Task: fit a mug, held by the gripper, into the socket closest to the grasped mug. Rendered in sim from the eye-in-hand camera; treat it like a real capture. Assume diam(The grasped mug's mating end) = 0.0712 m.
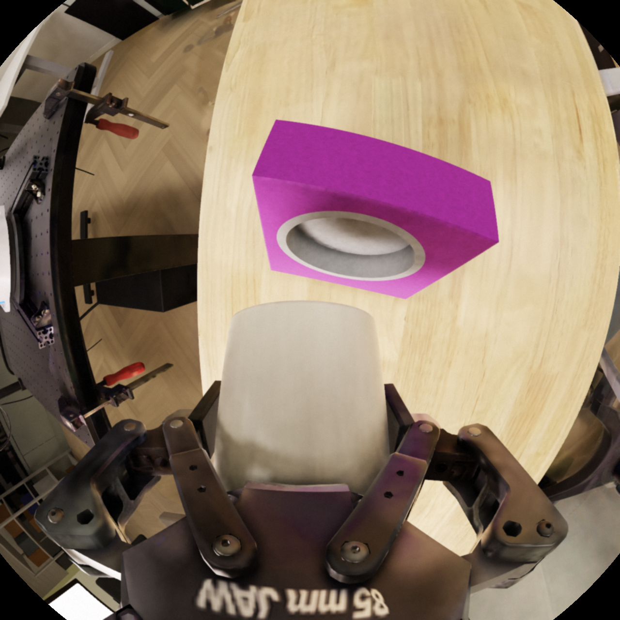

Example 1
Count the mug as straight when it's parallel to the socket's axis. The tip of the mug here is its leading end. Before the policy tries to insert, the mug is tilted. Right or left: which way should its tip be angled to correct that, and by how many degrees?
Right, 11 degrees

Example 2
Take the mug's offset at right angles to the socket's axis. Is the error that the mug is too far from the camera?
No

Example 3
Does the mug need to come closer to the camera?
No.

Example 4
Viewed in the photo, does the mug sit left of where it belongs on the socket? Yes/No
Yes

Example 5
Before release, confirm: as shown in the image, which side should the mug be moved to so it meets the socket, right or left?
Right

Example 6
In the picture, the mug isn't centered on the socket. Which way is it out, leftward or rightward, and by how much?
Leftward, 17.1 mm

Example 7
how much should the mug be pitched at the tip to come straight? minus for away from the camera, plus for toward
+6°

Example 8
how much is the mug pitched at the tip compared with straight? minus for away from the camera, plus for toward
-6°

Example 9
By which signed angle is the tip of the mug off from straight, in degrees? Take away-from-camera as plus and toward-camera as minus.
+6°
